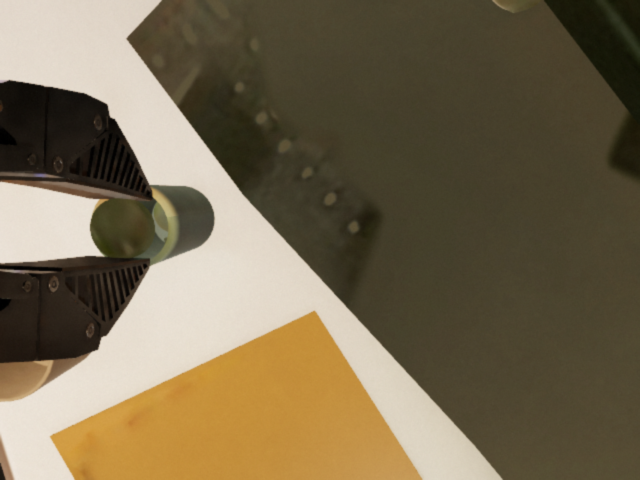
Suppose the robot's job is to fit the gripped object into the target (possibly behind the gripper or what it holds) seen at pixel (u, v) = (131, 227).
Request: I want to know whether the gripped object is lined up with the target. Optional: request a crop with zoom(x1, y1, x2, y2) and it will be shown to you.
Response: zoom(60, 140, 200, 280)
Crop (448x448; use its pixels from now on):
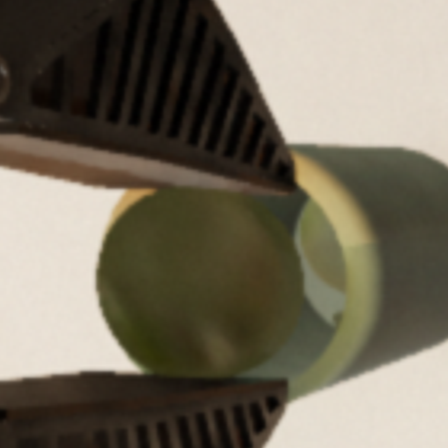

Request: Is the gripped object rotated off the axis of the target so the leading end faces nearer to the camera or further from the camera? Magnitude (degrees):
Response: Nearer, 3°

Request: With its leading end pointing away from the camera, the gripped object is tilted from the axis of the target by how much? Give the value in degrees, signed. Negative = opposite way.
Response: -3

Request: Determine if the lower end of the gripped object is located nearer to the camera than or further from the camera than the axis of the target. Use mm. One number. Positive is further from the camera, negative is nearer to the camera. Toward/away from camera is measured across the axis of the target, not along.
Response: +0.2

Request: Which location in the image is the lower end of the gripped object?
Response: (213, 281)

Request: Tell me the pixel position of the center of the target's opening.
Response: (230, 278)

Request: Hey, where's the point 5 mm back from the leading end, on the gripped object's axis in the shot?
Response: (194, 284)

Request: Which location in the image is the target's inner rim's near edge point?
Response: (345, 259)

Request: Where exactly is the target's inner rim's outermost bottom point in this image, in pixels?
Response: (254, 395)

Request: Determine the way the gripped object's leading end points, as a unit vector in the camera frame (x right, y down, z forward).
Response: [0.10, -0.11, 0.99]

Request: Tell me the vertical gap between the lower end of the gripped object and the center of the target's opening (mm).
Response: 4.4 mm

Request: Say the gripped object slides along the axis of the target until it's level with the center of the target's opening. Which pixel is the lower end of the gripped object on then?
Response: (228, 278)
